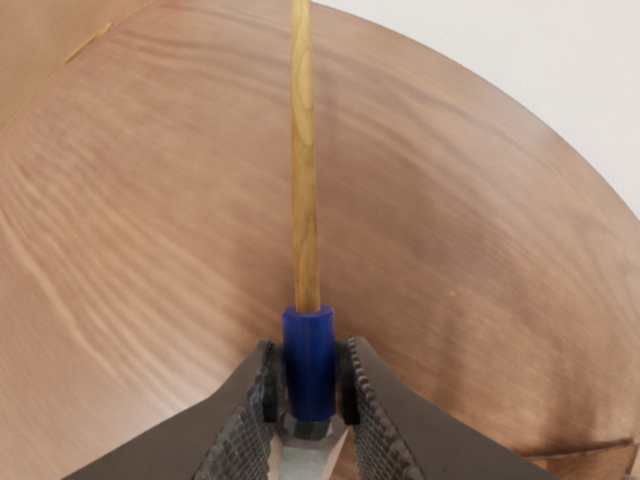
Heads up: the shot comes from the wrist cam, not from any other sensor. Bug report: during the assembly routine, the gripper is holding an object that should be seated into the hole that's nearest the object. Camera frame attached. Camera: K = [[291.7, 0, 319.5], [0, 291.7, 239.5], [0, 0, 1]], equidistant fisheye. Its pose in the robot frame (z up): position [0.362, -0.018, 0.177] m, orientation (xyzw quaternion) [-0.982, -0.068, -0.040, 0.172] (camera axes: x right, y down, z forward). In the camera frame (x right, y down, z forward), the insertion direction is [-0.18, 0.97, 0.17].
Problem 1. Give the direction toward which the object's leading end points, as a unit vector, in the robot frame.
[0.18, -0.92, -0.36]
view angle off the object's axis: 55°

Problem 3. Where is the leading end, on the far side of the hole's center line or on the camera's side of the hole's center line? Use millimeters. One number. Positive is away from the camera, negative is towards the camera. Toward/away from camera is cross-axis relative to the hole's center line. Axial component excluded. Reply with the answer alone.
0.3
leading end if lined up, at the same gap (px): [311, 410]
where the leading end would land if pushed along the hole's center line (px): [309, 422]

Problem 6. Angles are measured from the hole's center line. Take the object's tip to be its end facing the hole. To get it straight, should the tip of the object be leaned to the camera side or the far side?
Lean it 6° to the far side.

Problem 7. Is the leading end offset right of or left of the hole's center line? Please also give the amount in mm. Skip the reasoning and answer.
right, 0.5 mm
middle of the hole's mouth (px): [308, 423]

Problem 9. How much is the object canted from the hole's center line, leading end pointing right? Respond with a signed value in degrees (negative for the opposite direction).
13

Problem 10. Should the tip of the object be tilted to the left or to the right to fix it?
The tip should be tilted to the left.

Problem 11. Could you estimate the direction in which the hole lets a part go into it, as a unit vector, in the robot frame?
[-0.03, -0.87, -0.50]
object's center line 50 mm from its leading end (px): [306, 262]
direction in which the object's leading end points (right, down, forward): [0.03, 1.00, 0.03]
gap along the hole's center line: 6.3 mm
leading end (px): [312, 410]
